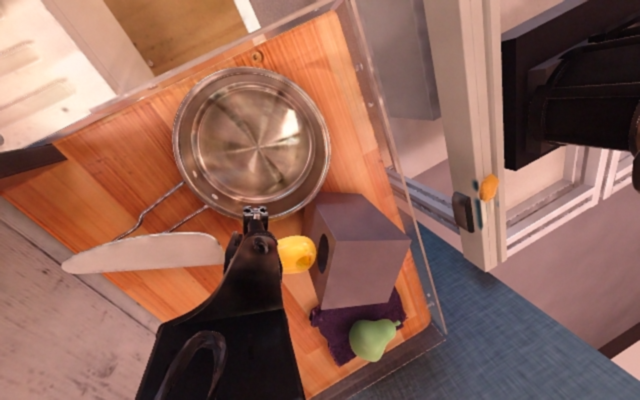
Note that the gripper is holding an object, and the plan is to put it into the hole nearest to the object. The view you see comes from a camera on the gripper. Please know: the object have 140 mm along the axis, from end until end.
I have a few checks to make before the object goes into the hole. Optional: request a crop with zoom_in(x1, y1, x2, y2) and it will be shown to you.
zoom_in(150, 150, 350, 350)
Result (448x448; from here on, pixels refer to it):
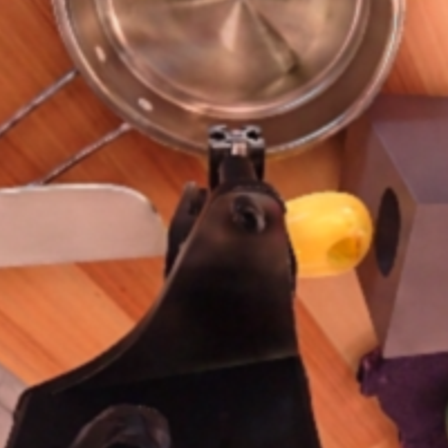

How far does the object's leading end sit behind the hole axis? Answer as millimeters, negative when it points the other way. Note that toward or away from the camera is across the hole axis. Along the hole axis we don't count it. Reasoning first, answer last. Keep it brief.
Leading end at [370, 232], hole at [386, 232]
Gap along the axis ≈ 1.4 mm
Pushed straight in, it lands at [375, 232]
Its miss has a component of 11.6 px away from the viewer
Scale that way ≈ 1.02 px/mm
Offset = 11.6 / 1.02 = 11.4 mm
Answer: +11.4

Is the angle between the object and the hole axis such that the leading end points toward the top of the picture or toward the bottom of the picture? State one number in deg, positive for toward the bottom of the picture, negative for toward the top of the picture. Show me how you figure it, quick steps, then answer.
Leading end at [370, 232]
50 mm back along its center line: [202, 235]
If it were straight, that would be at [202, 238]
The difference has a component of 3.1 px toward the top of the picture
At about 3.62 px/mm, that's 3.1 / 3.62 = 0.9 mm
Its rear end leans asin(0.9 / 50) = 1° that way, so its leading end points toward the bottom of the picture
Answer: +1
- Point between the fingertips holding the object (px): [225, 225]
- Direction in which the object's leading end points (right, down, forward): [0.96, 0.05, 0.28]
